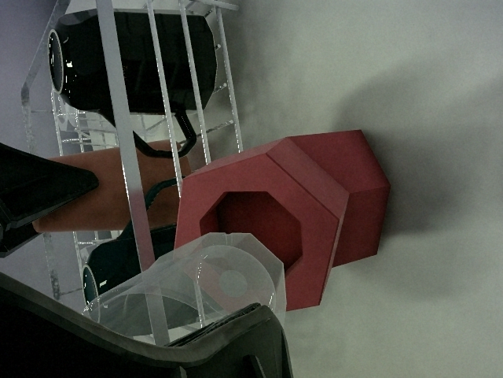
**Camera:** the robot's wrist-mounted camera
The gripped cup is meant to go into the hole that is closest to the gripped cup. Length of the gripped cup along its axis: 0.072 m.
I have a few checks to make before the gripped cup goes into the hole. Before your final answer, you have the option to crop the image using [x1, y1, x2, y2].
[120, 90, 380, 350]
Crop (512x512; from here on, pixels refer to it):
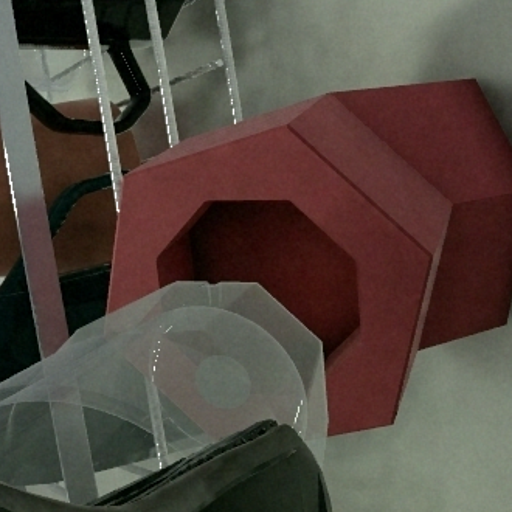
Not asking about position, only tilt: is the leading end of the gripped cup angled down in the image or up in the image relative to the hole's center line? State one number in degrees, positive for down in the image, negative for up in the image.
0
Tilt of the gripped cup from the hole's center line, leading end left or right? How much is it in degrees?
0 degrees
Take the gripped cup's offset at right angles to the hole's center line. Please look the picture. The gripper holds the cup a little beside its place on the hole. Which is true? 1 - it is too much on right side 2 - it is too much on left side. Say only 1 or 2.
1
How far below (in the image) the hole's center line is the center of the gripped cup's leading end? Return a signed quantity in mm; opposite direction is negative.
5.2
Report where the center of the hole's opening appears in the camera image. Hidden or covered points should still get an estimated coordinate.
(256, 300)
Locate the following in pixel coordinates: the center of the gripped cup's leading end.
(226, 376)
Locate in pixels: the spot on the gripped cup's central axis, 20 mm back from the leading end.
(195, 420)
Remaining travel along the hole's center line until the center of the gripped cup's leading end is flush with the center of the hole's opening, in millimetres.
31.7 mm
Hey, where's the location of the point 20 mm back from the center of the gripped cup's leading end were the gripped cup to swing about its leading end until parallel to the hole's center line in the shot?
(194, 420)
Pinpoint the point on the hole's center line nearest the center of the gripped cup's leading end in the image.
(214, 353)
